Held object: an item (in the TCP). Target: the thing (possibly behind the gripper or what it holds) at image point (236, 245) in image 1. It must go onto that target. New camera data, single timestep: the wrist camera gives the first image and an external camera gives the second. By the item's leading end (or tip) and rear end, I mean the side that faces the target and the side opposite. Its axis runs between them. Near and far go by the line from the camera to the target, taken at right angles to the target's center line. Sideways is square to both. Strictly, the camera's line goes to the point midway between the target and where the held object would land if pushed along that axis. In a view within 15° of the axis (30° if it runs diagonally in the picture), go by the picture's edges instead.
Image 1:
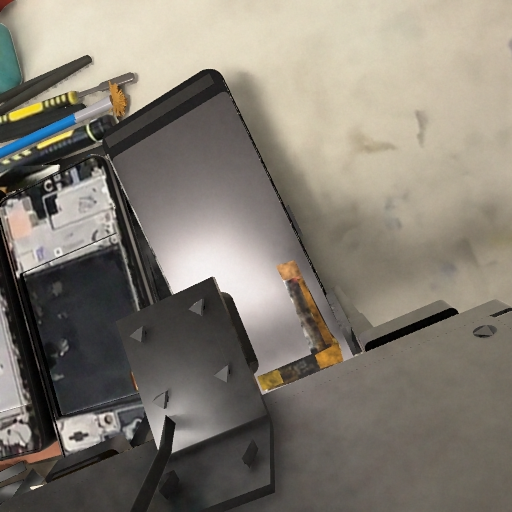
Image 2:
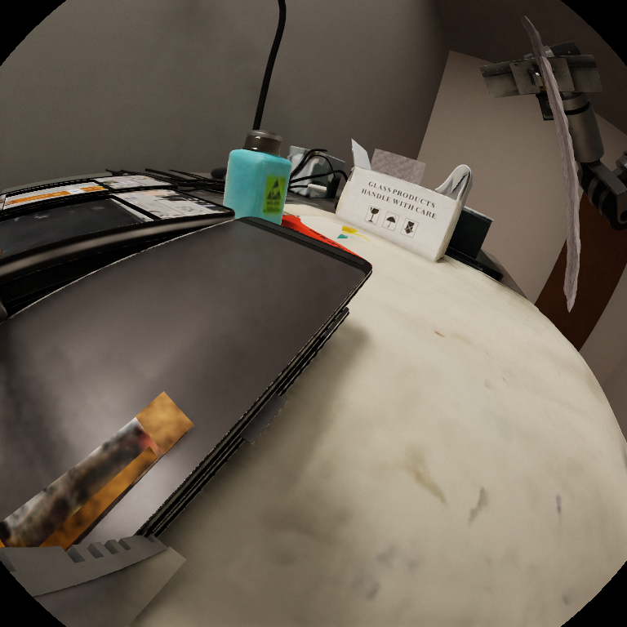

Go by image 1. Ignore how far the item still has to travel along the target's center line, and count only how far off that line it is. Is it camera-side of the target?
No.
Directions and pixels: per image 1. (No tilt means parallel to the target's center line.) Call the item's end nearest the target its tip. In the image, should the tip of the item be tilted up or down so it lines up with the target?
down
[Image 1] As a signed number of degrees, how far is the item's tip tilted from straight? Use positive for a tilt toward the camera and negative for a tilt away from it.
-3°
